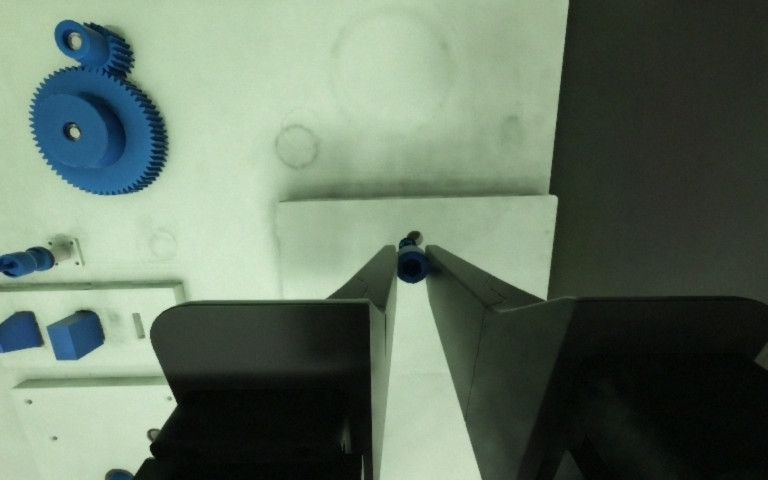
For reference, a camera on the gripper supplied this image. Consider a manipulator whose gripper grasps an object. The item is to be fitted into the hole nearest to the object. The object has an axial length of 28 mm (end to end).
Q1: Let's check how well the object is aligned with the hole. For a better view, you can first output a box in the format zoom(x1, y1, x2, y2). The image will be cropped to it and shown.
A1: zoom(350, 190, 450, 290)
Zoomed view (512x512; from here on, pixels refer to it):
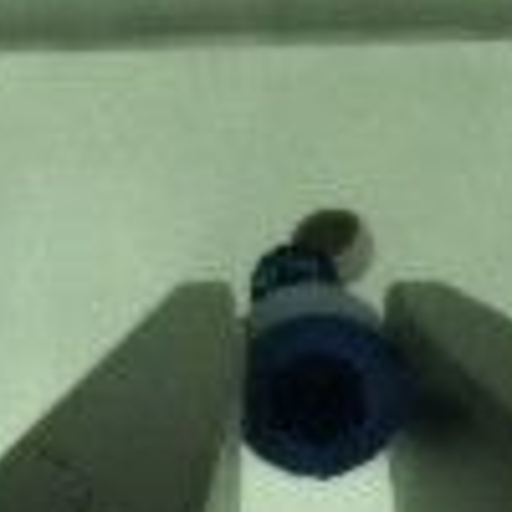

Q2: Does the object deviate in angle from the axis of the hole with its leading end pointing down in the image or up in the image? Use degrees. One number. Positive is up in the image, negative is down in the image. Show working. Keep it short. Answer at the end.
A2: Leading end at x=294, y=284
20 mm back along its center line: x=310, y=361
If it were straight, that would be at x=316, y=352
The difference has a component of 8.5 px down in the image
At about 12.92 px/mm, that's 8.5 / 12.92 = 0.7 mm
Its tail end leans asin(0.7 / 20) = 2° that way, so its leading end points up in the image
Final answer: 2

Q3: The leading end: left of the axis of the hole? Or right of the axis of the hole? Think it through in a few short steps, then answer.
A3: Leading end at x=294, y=284, hole at x=332, y=250
Gap along the axis ≈ 27.9 mm
Pushed straight in, it lands at x=272, y=218
Its miss has a component of 60.4 px left
Scale that way ≈ 9.47 px/mm
Offset = 60.4 / 9.47 = 6.4 mm
Final answer: Left

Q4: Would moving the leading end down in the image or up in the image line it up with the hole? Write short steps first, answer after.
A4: Leading end at x=294, y=284, hole at x=332, y=250
Gap along the axis ≈ 27.9 mm
Pushed straight in, it lands at x=272, y=218
Its miss has a component of 31.5 px up in the image
Scale that way ≈ 9.25 px/mm
Offset = 31.5 / 9.25 = 3.4 mm
Final answer: Down
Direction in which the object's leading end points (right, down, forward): [0.02, -0.26, 0.96]
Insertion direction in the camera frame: [0.00, -0.23, 0.97]
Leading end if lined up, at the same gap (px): x=366, y=322
